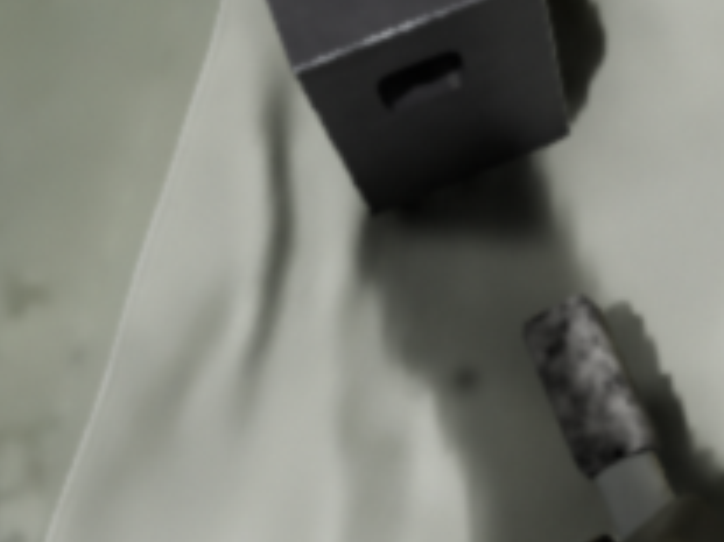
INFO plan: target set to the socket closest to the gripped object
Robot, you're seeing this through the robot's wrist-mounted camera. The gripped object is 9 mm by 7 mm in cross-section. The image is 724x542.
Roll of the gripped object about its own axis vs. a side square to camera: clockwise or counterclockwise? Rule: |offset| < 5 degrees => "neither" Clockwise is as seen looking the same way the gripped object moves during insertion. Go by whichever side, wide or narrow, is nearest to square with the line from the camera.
counterclockwise
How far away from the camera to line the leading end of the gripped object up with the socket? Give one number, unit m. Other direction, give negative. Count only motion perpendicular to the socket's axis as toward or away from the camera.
-0.0067
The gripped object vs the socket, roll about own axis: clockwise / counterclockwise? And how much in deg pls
counterclockwise, 14 degrees
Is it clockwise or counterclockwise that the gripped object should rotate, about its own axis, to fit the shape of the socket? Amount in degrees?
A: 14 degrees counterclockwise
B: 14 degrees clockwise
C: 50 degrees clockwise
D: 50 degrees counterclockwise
B
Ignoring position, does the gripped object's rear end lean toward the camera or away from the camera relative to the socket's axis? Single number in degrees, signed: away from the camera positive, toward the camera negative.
0
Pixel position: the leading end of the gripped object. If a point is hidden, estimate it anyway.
(556, 310)
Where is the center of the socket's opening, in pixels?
(422, 81)
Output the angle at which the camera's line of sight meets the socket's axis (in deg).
59 degrees
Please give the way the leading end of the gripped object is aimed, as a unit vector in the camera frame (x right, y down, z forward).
[-0.36, -0.83, 0.41]
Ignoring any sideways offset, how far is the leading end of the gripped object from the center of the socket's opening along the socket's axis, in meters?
0.0308 m
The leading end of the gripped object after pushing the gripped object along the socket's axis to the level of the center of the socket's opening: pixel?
(465, 94)
